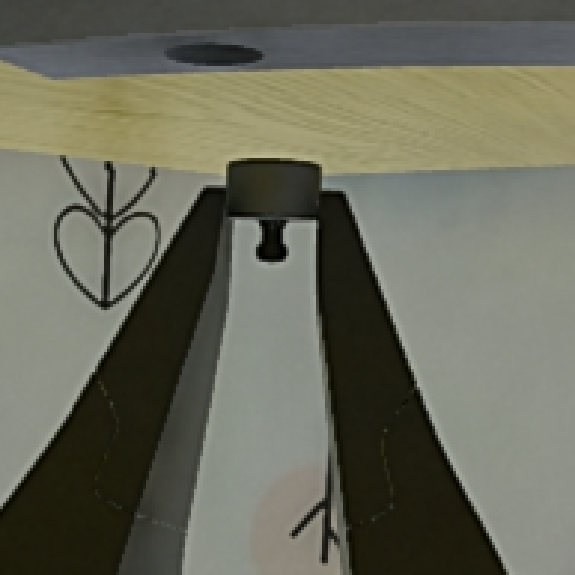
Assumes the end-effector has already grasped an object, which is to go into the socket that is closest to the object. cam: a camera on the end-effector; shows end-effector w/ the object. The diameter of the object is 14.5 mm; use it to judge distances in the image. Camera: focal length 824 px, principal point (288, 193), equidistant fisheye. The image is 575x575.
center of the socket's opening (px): (214, 55)
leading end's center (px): (274, 163)
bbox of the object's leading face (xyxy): [226, 157, 322, 169]
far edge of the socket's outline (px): (215, 65)
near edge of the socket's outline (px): (212, 43)
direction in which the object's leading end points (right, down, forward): [0.03, -1.00, 0.09]
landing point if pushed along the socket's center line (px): (276, 58)
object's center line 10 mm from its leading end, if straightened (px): (273, 229)
